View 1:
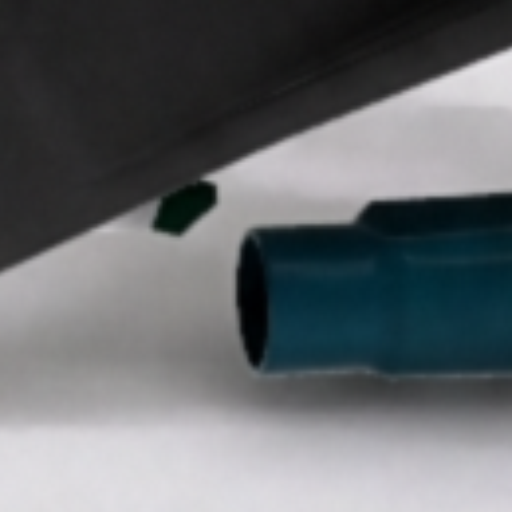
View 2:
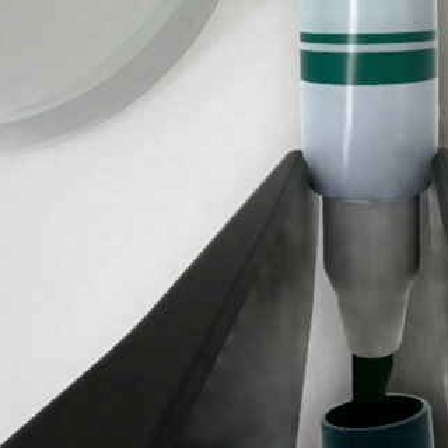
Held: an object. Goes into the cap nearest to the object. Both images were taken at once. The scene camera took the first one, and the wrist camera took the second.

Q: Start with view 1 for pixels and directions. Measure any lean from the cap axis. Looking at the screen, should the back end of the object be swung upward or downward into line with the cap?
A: downward

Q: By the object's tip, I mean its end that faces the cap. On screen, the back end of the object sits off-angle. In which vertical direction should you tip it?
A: Down

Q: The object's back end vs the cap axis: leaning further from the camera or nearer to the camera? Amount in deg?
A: Further, 1.0 degrees

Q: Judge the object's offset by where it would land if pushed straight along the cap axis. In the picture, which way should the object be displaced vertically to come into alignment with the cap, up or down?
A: Down

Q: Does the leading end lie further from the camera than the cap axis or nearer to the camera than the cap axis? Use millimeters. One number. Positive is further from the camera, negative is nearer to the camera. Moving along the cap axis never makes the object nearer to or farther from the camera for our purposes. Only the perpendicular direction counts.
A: -2.1

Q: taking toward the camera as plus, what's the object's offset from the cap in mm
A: +2.1 mm
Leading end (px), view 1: (212, 206)
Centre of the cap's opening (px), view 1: (252, 302)
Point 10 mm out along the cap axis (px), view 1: (146, 307)
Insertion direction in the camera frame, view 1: [0.99, -0.05, 0.14]
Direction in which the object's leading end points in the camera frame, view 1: [0.96, 0.23, 0.12]
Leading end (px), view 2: (371, 395)
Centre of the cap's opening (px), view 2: (374, 410)
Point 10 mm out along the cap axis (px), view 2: (366, 318)
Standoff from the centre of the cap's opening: 3.8 mm
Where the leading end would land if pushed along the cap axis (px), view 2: (374, 436)
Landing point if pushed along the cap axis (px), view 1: (252, 205)

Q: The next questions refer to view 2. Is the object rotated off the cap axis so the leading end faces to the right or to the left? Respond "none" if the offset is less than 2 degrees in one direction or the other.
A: Left
